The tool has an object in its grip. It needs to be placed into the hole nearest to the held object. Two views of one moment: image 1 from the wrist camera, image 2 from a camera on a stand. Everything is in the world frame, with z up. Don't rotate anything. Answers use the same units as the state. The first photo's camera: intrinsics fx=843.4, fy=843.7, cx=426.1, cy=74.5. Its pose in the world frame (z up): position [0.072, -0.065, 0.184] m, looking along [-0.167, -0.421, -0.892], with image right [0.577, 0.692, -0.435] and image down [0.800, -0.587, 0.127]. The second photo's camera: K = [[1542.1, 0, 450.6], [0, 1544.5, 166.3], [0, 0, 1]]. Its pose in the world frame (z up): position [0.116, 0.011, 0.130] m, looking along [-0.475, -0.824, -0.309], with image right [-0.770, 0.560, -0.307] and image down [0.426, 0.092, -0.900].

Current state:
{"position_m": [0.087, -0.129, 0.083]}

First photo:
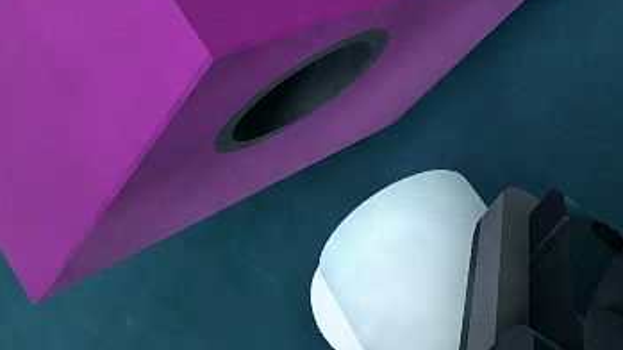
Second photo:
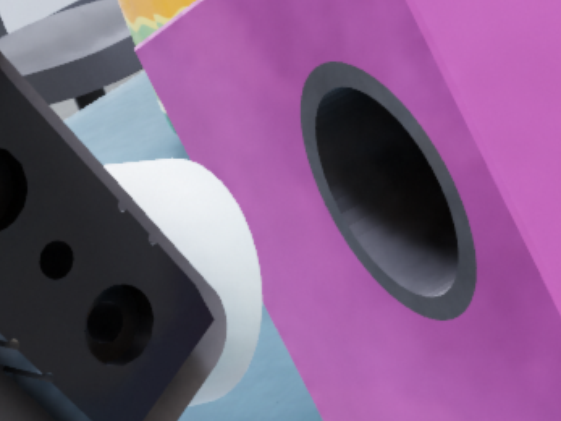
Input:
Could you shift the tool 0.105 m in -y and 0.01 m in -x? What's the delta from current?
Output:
[-0.010, -0.105, 0.000]
